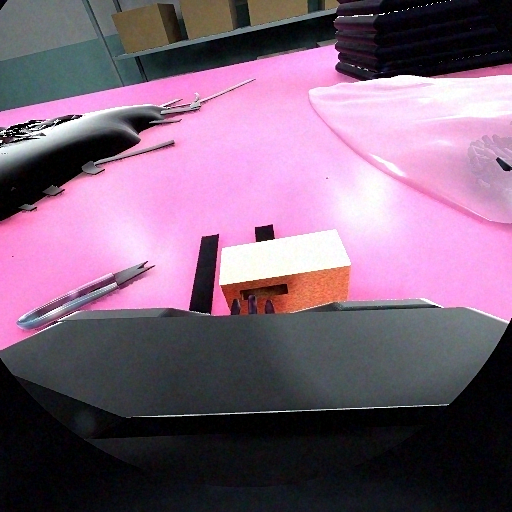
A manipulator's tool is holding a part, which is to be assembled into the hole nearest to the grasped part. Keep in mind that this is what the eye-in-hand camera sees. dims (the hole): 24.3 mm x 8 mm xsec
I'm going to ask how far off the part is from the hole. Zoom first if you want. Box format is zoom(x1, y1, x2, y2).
zoom(160, 230, 290, 360)
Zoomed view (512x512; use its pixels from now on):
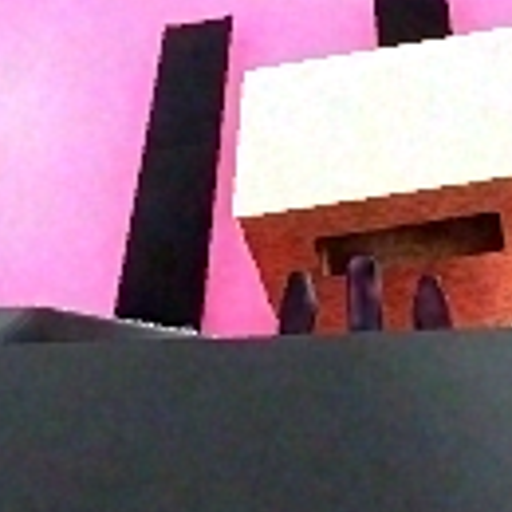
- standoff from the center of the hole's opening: 3 mm
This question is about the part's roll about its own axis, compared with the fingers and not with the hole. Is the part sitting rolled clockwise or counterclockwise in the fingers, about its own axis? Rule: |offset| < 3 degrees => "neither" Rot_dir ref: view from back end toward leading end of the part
clockwise
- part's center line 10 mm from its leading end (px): (365, 328)
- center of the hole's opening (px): (409, 244)
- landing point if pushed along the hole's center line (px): (362, 246)
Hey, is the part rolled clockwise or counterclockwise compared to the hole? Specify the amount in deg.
15.1 degrees clockwise
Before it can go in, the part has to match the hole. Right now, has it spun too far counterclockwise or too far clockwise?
clockwise
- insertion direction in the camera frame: [-0.04, -0.66, 0.75]
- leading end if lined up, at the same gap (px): (411, 262)
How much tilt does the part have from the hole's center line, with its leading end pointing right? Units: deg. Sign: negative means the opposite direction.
0.4
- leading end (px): (363, 263)
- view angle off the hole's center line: 49.4 degrees
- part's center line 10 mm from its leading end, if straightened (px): (365, 327)
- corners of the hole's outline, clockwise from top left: (311, 238), (499, 210), (505, 250), (324, 277)
